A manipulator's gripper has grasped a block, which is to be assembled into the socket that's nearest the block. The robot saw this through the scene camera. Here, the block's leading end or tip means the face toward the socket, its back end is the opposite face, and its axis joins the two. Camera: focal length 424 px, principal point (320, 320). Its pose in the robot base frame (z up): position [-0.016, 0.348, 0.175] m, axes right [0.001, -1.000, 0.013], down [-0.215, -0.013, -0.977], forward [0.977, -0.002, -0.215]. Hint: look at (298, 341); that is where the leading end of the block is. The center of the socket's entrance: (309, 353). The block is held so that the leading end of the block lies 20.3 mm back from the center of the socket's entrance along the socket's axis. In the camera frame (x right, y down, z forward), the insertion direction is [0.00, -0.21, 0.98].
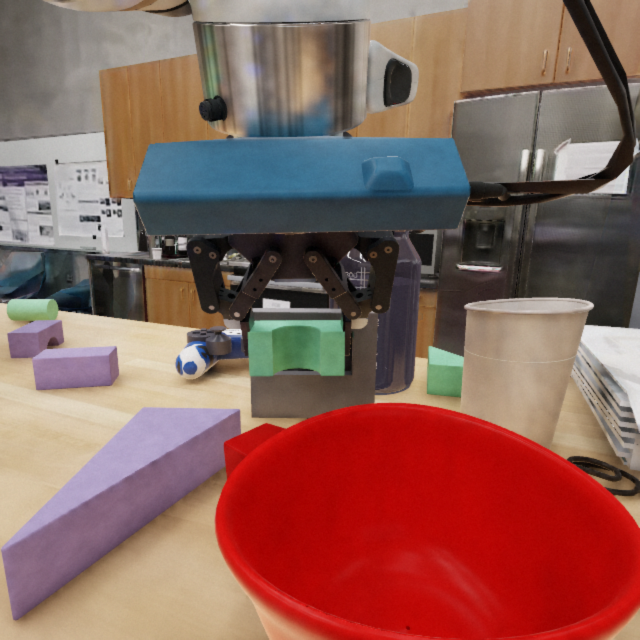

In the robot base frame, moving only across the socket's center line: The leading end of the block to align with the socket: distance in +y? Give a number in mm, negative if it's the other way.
-8.9
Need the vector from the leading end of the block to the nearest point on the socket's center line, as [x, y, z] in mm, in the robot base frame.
[0.0, -8.9, -16.8]
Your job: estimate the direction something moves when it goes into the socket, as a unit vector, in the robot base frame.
[1.00, 0.00, 0.00]
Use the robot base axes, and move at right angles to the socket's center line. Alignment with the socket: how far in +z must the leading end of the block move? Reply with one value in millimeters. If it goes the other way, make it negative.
-16.8
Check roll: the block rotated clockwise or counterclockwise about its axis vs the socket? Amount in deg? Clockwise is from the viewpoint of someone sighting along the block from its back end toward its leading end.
Counterclockwise, 1°
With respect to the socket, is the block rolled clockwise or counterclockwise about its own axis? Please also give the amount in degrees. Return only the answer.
Counterclockwise, 1°
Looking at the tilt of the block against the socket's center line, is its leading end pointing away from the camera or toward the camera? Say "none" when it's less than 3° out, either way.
none
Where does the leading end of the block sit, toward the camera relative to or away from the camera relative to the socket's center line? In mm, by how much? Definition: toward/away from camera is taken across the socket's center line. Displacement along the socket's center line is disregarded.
Toward, 15.6 mm
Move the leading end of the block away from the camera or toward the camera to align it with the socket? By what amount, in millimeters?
Away, 15.6 mm
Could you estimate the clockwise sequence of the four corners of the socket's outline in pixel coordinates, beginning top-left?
(265, 330), (353, 331), (352, 375), (266, 374)
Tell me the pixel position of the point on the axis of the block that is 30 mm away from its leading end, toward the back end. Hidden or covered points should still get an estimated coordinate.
(297, 351)
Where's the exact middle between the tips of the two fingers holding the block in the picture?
(297, 356)
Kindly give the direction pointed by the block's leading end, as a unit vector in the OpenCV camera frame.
[0.00, -0.23, 0.97]
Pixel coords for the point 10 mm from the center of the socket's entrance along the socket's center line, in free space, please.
(309, 356)
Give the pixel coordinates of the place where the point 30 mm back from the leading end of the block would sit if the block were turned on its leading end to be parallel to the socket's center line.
(296, 351)
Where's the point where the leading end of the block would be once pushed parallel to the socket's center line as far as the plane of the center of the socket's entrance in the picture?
(299, 335)
